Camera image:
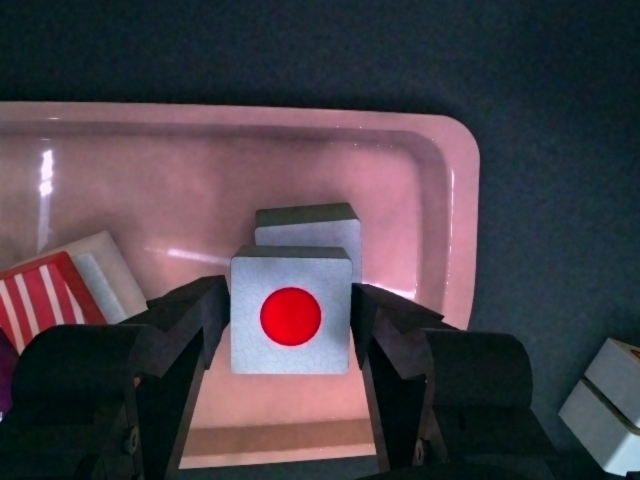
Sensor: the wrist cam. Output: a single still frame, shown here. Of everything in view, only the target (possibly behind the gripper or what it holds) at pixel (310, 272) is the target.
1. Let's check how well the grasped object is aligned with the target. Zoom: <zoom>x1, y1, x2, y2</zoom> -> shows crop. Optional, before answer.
<zoom>150, 190, 440, 480</zoom>
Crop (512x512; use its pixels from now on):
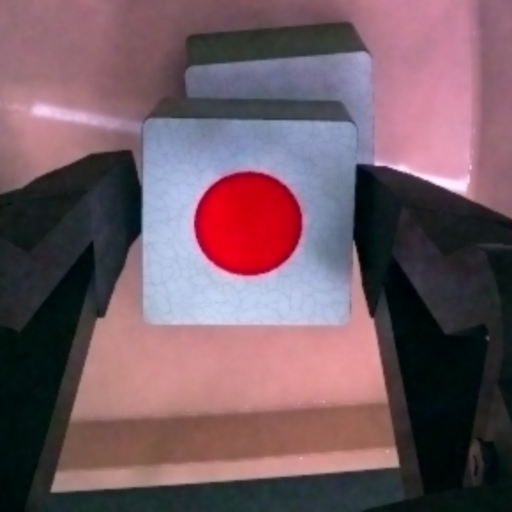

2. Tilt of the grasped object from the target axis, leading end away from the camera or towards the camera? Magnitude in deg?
12° away

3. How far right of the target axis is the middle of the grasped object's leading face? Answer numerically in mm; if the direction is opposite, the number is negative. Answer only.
-8

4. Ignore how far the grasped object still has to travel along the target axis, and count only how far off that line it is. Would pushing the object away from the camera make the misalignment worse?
Yes

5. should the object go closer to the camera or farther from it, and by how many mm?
closer to the camera, 6 mm

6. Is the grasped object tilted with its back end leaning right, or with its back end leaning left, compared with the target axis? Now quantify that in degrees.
2° left

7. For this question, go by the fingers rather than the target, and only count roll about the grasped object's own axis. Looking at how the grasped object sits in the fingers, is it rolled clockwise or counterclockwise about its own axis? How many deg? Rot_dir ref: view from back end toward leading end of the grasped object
0°

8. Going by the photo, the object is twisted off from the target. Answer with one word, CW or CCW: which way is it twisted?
CW

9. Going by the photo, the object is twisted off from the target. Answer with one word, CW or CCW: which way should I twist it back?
CCW
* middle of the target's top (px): (284,146)
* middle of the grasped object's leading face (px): (249,191)
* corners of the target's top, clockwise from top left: (181,65), (373,49), (377,219), (199,237)
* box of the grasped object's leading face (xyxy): [155, 95, 346, 282]
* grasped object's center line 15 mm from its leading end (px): (248,213)
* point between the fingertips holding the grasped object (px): (250,178)
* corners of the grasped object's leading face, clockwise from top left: (155,95), (346,99), (339,282), (155,280)
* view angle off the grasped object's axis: 16°
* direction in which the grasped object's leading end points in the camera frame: [-0.05, -0.15, 0.99]
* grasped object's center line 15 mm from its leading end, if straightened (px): (254,229)
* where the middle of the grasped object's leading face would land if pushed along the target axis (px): (248,179)
